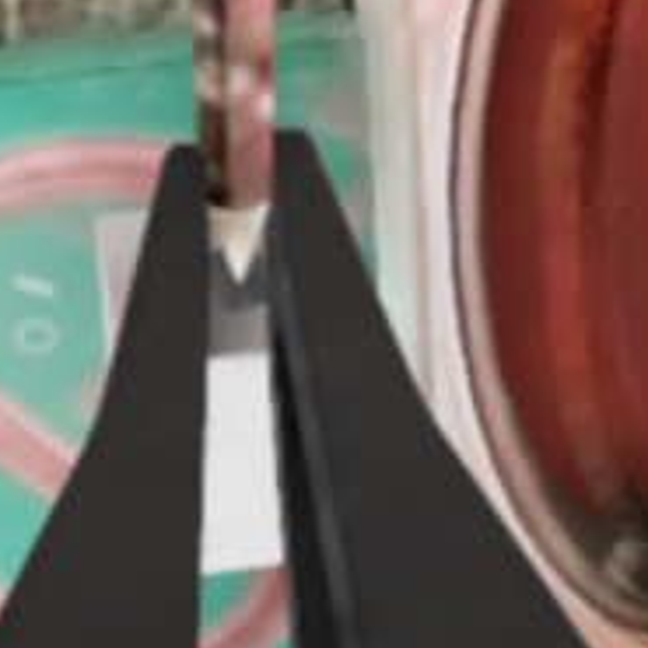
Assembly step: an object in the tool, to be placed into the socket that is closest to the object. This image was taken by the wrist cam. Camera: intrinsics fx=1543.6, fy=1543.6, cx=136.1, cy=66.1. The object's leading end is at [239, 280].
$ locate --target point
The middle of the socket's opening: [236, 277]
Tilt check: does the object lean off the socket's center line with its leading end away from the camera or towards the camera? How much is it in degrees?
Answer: 5.5° towards
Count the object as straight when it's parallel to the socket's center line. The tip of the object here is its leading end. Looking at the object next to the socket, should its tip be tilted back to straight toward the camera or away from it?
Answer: Its tip should be tilted back away from the camera.
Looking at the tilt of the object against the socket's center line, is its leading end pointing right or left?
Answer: Right
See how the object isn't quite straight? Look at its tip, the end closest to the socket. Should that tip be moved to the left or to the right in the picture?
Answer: Left
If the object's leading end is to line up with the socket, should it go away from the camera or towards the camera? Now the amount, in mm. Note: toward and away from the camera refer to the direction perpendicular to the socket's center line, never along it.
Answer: 6 mm away
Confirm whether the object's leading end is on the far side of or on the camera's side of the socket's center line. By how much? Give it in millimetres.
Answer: 6 mm to the camera's side
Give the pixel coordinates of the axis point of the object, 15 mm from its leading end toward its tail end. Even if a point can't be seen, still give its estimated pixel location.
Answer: [236, 158]
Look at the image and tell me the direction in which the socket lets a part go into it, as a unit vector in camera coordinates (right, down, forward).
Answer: [0.04, 0.75, 0.66]
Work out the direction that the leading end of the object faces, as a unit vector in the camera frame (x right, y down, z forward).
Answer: [0.06, 0.81, 0.59]
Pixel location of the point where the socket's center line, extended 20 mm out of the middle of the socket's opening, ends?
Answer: [237, 136]
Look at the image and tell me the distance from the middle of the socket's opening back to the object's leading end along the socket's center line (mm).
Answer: 7
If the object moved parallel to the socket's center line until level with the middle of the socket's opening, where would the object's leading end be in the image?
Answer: [239, 327]
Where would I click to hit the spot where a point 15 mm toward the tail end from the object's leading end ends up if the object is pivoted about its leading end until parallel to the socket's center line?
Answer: [241, 169]
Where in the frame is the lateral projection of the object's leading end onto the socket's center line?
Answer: [236, 230]
